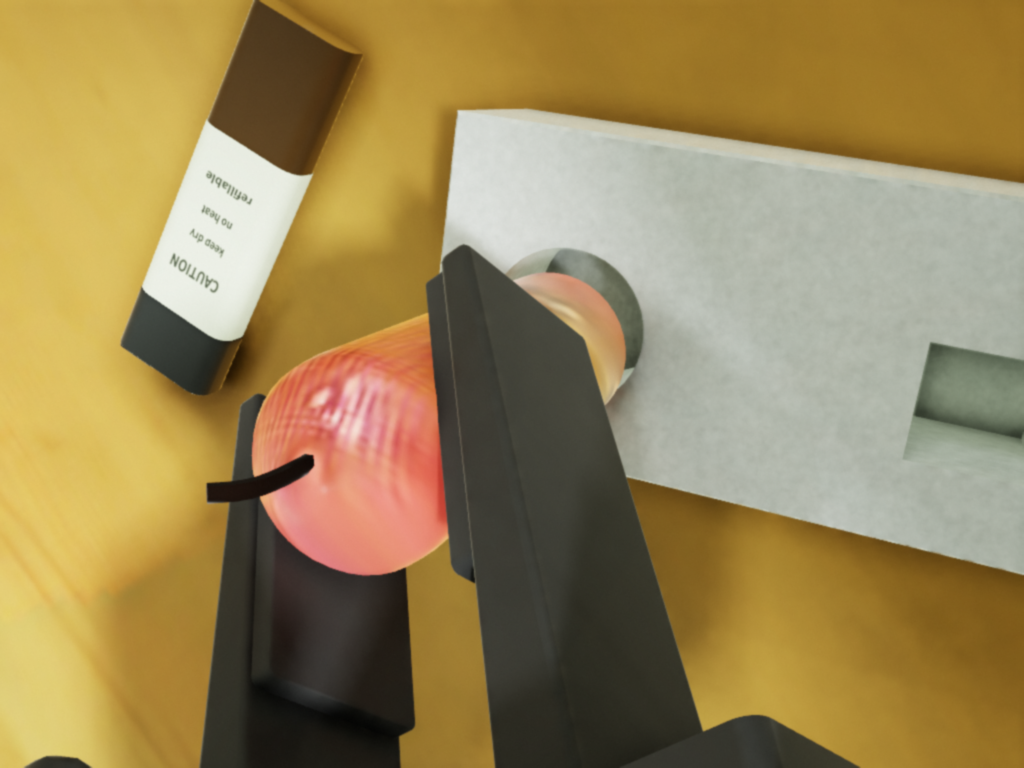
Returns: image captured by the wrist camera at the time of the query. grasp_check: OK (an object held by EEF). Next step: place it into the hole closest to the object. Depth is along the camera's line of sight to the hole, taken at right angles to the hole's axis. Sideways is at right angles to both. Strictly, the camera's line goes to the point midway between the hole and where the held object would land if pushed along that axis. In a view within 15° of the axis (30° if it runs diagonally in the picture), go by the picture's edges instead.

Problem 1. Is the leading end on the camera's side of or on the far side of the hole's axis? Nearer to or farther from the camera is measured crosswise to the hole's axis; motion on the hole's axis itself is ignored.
Far side
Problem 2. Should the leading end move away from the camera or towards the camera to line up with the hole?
Towards
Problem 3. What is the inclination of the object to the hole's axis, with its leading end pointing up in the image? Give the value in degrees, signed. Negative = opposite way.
-1
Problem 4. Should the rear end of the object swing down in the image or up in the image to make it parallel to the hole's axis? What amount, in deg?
Down, 1°
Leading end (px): (552, 348)
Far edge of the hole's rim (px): (501, 366)
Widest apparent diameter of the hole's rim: 162 px
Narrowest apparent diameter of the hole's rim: 151 px
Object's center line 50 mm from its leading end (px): (425, 419)
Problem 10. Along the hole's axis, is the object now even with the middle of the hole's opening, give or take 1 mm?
Yes
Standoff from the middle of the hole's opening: 0 mm
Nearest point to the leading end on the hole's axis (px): (563, 328)
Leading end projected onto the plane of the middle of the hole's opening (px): (553, 348)
